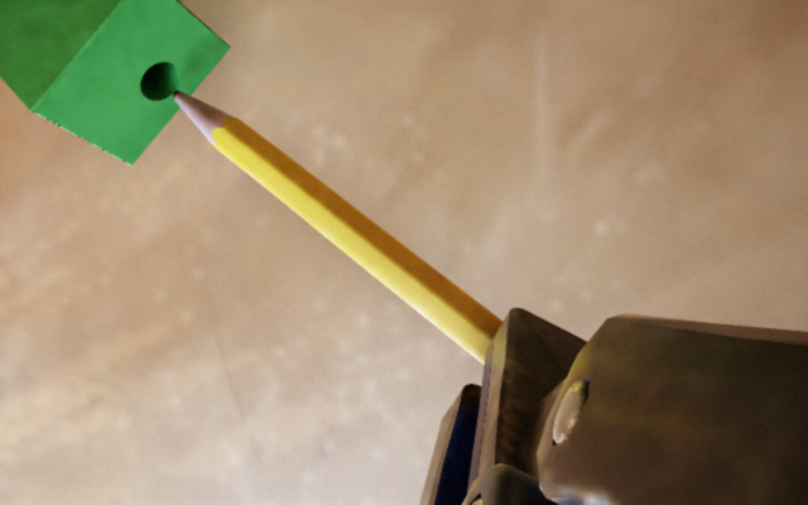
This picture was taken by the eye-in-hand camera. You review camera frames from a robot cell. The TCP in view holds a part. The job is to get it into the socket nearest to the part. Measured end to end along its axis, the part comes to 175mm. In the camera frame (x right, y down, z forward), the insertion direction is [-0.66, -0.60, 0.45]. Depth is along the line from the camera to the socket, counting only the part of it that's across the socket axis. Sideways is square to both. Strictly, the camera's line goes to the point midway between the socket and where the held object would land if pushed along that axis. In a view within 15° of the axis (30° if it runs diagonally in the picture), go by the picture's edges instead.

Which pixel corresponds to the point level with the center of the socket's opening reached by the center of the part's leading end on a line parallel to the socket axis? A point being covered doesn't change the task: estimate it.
[167, 86]
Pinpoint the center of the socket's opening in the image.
[160, 81]
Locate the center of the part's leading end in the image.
[175, 93]
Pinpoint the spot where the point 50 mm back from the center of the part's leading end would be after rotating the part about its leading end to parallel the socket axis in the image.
[340, 250]
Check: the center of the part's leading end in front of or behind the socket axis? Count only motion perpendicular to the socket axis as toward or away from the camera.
behind
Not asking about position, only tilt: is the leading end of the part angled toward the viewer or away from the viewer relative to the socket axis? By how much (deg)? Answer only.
0 deg
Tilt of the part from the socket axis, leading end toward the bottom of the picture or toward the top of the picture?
down
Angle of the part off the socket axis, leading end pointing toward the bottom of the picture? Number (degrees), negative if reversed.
+4
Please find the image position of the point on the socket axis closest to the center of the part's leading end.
[168, 88]
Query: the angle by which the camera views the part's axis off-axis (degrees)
46 deg
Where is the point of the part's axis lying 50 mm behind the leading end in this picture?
[355, 235]
